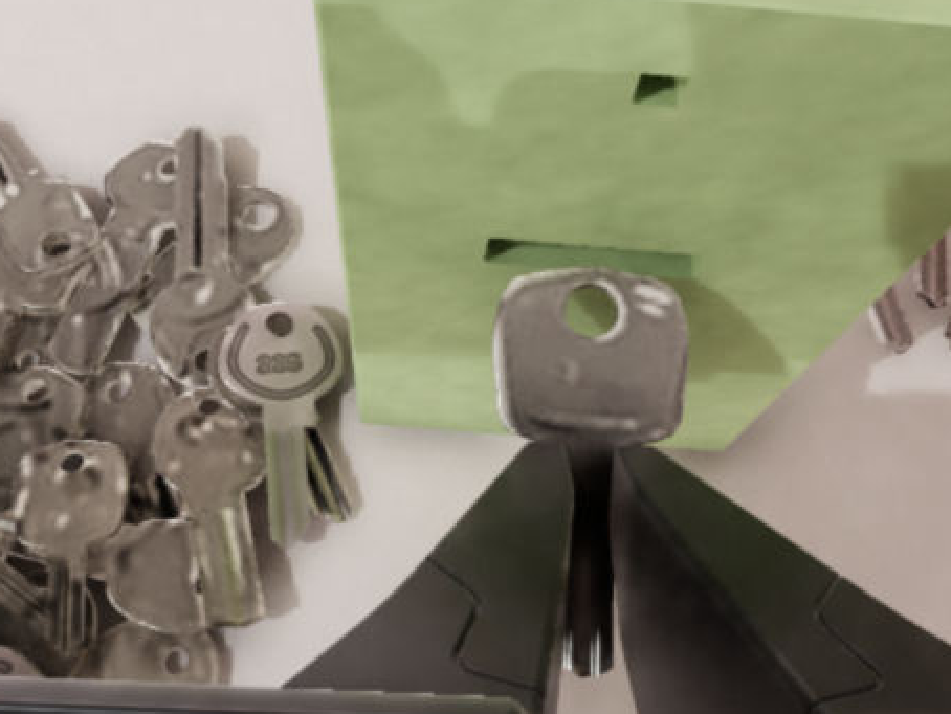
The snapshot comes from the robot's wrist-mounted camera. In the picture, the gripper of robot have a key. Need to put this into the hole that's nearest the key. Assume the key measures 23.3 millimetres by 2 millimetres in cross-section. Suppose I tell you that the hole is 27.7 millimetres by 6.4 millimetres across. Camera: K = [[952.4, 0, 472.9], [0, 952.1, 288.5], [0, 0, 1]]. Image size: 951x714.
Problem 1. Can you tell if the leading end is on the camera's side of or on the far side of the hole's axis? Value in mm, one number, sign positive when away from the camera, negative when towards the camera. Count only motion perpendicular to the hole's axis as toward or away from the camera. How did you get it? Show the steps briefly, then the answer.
Leading end at (591, 267), hole at (594, 259)
Gap along the axis ≈ 3.6 mm
Pushed straight in, it lands at (591, 241)
Its miss has a component of 17.5 px towards the camera
Scale that way ≈ 3.93 px/mm
Offset = 17.5 / 3.93 = 4.5 mm
Answer: -4.5

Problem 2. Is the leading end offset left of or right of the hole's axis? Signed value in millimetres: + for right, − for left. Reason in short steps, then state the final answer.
Leading end at (591, 267), hole at (594, 259)
Gap along the axis ≈ 3.6 mm
Pushed straight in, it lands at (591, 241)
Its miss has a component of 2.6 px left
Scale that way ≈ 8.08 px/mm
Offset = 2.6 / 8.08 = 0.3 mm
Answer: -0.3

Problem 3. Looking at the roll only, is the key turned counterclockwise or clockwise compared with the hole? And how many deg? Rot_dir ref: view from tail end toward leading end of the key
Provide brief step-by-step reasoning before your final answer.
Across its leading end, its midline runs from (524, 264) to (659, 270)
Matched to the hole, that would run from (524, 264) to (658, 270)
So it's rolled about 1° counterclockwise
Answer: Counterclockwise, 1°

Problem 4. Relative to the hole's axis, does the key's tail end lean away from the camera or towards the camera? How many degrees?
Away, 16°
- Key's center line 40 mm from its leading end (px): (587, 613)
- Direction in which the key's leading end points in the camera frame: [0.04, -0.98, 0.19]
